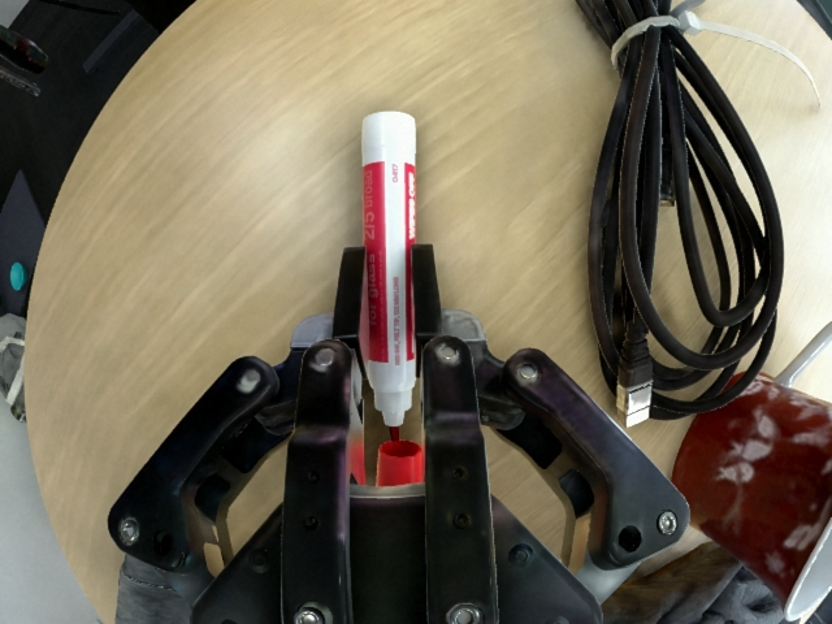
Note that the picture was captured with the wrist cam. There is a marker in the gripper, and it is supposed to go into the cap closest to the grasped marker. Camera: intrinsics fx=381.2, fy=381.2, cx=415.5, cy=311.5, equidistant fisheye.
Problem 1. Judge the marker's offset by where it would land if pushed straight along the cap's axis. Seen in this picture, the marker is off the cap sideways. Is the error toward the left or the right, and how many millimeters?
Toward the left, 1.9 mm
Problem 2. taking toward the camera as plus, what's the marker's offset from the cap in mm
-2.0 mm
